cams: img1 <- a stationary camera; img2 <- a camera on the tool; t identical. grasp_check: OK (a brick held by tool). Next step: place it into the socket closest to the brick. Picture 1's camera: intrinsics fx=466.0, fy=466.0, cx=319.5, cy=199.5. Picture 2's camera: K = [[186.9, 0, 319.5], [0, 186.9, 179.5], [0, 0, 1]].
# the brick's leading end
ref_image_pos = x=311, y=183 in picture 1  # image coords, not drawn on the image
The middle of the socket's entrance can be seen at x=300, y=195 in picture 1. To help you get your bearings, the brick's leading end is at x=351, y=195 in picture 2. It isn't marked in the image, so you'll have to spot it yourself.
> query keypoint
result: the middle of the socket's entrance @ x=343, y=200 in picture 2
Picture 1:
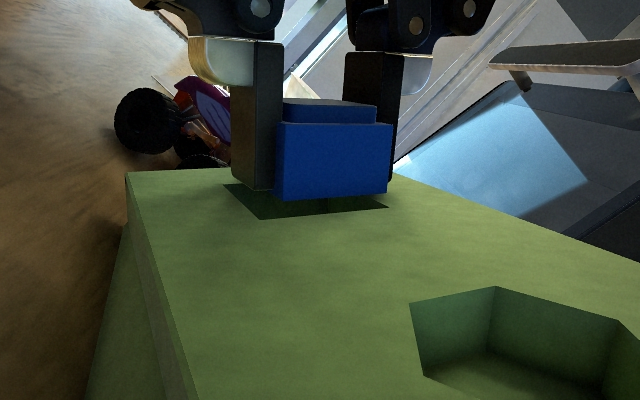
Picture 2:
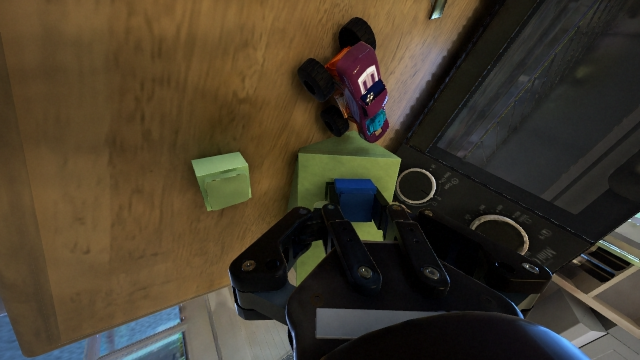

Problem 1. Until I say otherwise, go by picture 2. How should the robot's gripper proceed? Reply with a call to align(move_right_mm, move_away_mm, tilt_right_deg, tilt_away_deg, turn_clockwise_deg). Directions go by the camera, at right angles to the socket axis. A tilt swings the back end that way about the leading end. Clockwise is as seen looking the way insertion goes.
align(-8.1, 4.1, -1, 0, 2)
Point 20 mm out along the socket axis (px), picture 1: x=303, y=123
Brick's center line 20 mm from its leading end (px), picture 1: x=315, y=115
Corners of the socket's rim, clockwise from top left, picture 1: x=222, y=184, x=329, y=177, x=390, y=207, x=259, y=220
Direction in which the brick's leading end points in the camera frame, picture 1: [-0.06, 0.96, 0.26]
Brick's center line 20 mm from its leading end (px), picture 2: x=355, y=205
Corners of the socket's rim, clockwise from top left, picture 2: x=325, y=181, x=365, y=183, x=359, y=217, x=323, y=215
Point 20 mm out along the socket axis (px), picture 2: x=346, y=211
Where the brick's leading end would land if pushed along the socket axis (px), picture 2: x=350, y=194
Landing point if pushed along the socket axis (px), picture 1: x=311, y=188

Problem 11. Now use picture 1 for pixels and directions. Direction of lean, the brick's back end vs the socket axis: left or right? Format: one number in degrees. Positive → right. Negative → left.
1

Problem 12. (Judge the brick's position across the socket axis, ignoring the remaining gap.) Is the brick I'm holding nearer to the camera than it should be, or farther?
It's farther than it should be.

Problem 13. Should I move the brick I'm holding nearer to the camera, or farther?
I should move it nearer.
